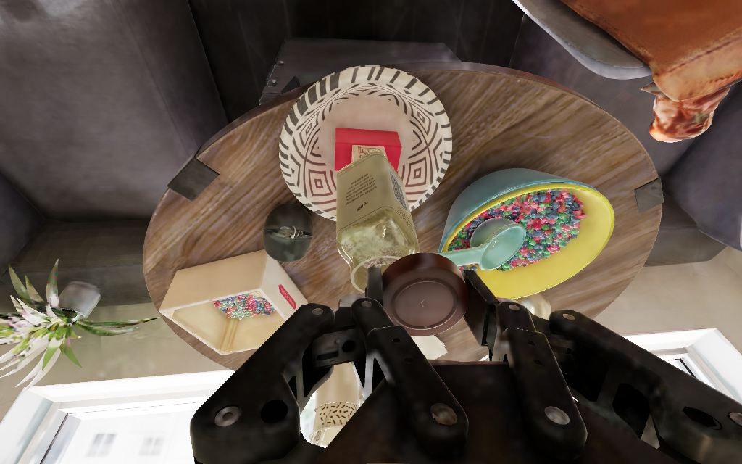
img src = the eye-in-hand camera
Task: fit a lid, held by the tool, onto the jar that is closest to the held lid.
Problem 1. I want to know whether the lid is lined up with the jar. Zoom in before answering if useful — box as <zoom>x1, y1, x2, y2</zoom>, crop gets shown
<zoom>310, 170, 540, 400</zoom>
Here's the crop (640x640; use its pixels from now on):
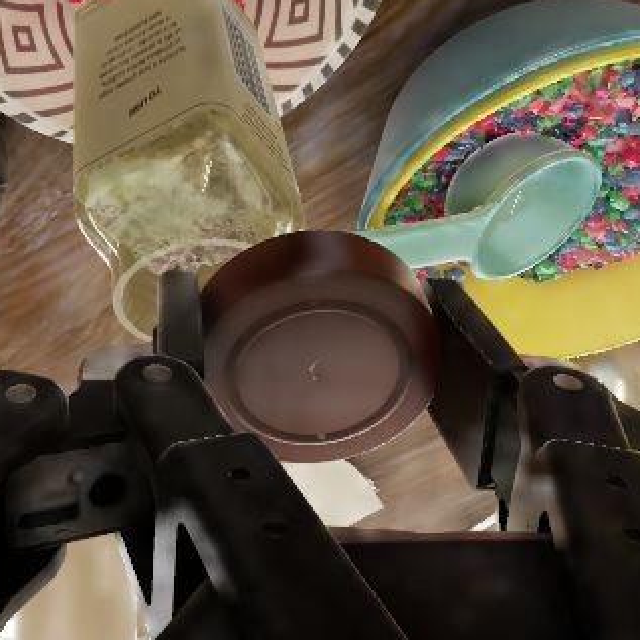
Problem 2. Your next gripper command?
Tilt the lid's rear end 15° to the far side, pivoting on its leading end. Move the lid 19.4 mm left and 10.9 mm to the far side. Then guide it straight on.
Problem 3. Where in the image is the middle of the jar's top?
[202, 297]
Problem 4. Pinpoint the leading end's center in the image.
[307, 329]
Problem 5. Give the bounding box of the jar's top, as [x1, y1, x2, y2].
[113, 238, 291, 349]
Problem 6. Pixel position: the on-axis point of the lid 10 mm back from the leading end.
[315, 366]
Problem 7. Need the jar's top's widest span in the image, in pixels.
179 px
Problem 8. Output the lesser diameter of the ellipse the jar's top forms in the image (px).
109 px
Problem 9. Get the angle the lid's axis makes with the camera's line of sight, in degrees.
41°
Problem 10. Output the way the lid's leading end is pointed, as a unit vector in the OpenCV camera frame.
[-0.01, -0.50, 0.87]
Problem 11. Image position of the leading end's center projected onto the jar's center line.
[212, 376]
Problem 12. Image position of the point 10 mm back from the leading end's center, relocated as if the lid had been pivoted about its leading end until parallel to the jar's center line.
[317, 375]
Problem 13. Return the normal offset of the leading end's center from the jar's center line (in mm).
22.3 mm
